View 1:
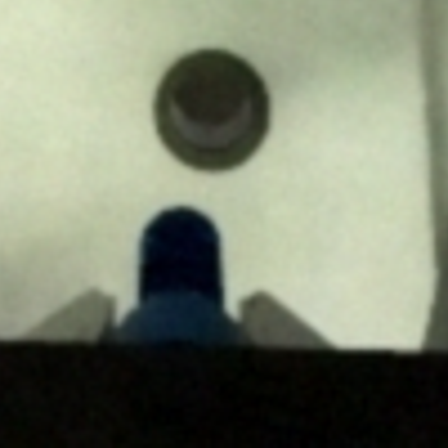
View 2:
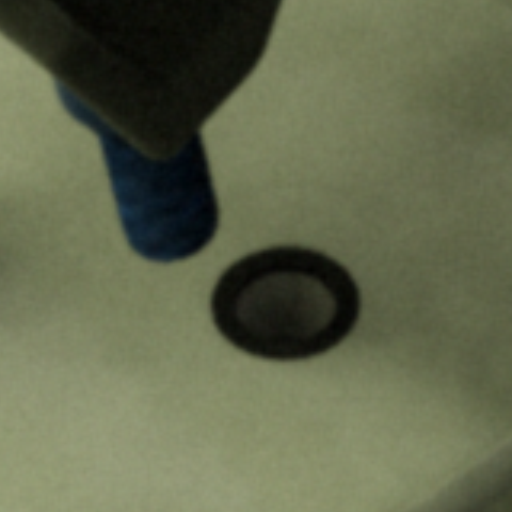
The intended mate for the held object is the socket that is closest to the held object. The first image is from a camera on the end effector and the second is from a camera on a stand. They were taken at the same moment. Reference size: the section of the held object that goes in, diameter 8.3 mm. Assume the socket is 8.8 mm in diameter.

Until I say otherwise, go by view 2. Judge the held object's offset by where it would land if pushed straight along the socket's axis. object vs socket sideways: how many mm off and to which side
9.4 mm, left
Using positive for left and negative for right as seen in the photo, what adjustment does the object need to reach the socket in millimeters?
-9.4 mm
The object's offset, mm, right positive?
-9.4 mm
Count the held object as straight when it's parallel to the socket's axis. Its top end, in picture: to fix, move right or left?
right
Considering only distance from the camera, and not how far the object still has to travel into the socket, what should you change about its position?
Move it farther from the camera
